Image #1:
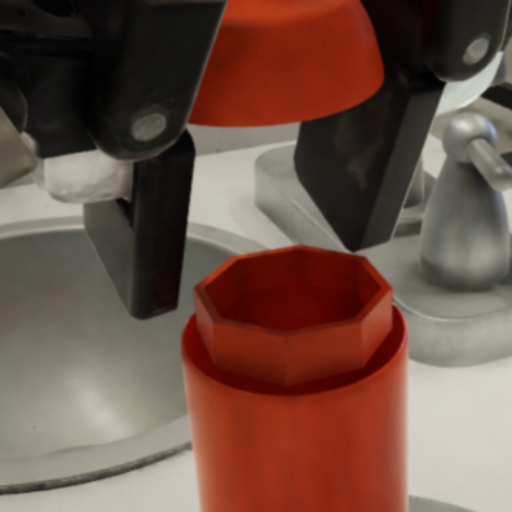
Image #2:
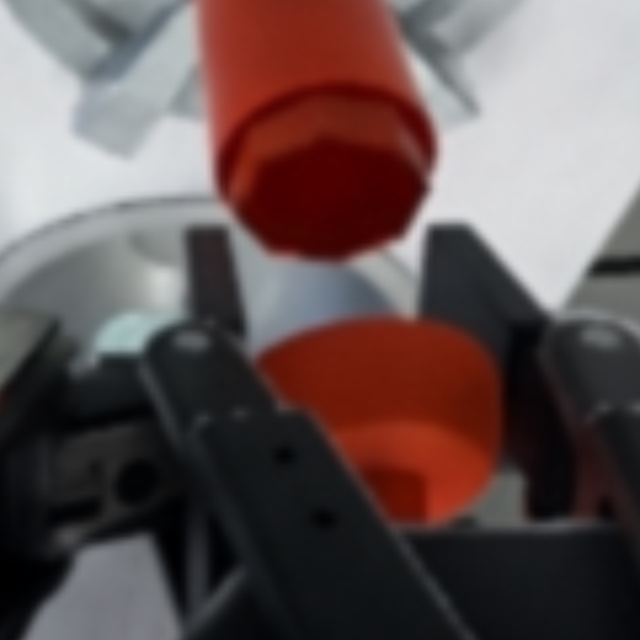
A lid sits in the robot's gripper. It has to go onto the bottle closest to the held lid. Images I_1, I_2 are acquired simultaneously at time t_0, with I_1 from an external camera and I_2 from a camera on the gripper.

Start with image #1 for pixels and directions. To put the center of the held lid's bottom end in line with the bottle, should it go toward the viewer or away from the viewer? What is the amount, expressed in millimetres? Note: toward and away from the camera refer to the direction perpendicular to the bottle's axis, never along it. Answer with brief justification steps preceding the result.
Image #1: leading end at (258, 82), bottle at (292, 287)
Image #2: leading end at (360, 396), bottle at (330, 202)
Let g be the gap along the axis, d the offset away from image #1's camera, and s the offset to the right in image #1
s ≈ -3.4 mm
In image #1 it looks 29.0 mm out along the axis: 0.89 g + 0.46 d + 0.01 s = 29.0
In image #2 it looks -0.1 mm across the axis (right is positive): -0.64 d - 0.77 s = -0.1
Solving: g = 30.4 mm, d = 4.2 mm
Answer: 4.2 mm toward
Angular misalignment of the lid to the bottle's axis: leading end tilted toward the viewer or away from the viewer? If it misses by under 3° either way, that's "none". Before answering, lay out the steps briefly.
If it were straight, the lid would be seen about 72° from end-on
It's seen about 71° from end-on
Its tail end leans 72 - 71 = 1° toward the viewer, so its leading end points away from the viewer
Answer: none
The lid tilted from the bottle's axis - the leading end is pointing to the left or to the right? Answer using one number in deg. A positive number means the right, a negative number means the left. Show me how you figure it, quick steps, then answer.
Leading end at (258, 82)
10 mm back along its center line: (252, 12)
If it were straight, that would be at (254, 12)
The difference has a component of 1.5 px to the left
At about 7.4 px/mm, that's 1.5 / 7.4 = 0.2 mm
Its tail end leans asin(0.2 / 10) = 1° that way, so its leading end points to the right
Answer: 1
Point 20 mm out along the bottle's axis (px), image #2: (347, 308)
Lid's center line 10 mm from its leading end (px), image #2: (372, 464)
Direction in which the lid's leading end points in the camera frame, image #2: [0.02, -0.70, 0.72]
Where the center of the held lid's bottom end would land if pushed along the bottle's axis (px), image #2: (333, 225)
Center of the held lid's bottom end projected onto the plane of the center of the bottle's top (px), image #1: (269, 275)
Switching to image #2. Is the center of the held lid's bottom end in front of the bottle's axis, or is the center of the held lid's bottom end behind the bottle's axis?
Behind
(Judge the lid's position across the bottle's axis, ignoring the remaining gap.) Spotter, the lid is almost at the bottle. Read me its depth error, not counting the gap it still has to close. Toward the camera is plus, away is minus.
-5.4 mm
